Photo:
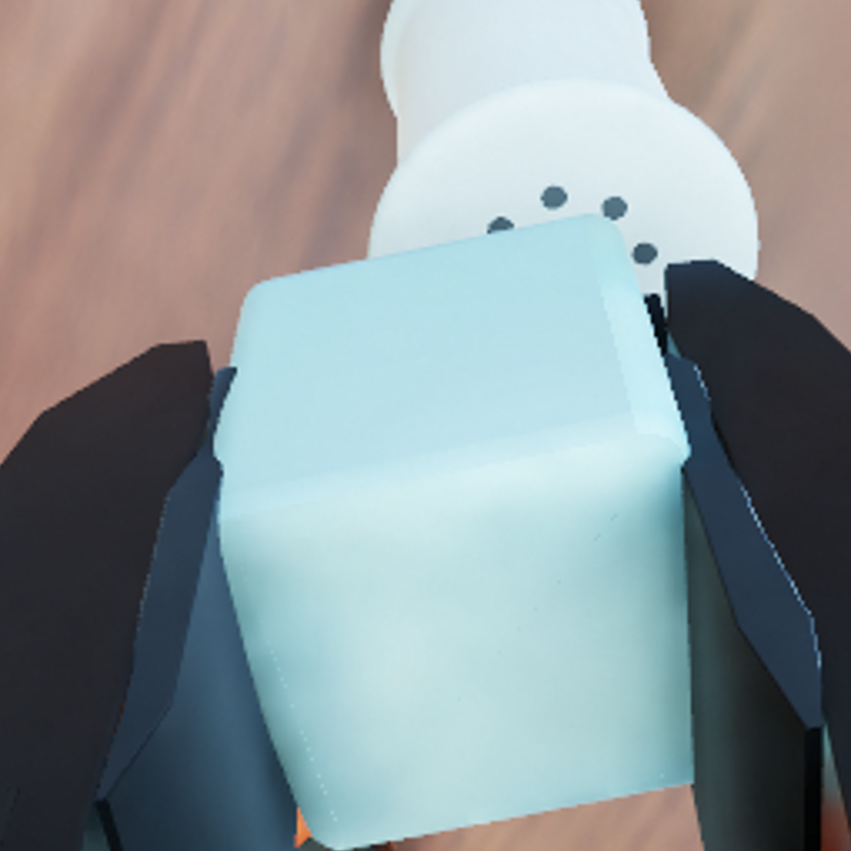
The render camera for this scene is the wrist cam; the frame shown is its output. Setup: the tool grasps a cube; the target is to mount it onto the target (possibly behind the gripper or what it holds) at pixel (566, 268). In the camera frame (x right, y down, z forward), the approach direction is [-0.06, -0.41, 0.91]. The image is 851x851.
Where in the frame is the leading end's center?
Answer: (465, 391)
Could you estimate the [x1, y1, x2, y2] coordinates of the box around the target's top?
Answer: [369, 85, 761, 431]
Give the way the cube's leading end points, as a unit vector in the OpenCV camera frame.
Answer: [-0.06, -0.43, 0.90]
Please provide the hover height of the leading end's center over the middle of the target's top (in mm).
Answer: 10.5 mm
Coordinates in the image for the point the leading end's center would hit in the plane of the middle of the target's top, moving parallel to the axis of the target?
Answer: (458, 313)
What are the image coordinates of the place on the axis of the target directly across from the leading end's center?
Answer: (584, 342)
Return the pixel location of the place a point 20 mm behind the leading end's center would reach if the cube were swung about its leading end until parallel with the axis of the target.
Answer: (481, 595)
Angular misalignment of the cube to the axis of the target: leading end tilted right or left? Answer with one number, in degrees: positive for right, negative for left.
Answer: 1
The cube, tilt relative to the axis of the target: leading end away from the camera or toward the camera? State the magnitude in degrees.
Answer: Toward, 1 degree
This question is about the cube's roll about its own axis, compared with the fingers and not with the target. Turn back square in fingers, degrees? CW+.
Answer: +6°
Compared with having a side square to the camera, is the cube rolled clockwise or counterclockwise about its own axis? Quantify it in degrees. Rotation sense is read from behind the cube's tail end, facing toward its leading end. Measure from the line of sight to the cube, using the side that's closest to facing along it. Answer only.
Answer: Counterclockwise, 9 degrees
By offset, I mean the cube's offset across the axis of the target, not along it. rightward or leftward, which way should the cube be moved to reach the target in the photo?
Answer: rightward
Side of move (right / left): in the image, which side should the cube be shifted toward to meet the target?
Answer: Right
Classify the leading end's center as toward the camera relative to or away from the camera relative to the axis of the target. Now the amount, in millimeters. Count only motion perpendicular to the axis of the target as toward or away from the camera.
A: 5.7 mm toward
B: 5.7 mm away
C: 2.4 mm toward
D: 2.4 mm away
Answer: D
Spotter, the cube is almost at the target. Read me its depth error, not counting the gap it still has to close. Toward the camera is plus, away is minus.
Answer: -2.4 mm
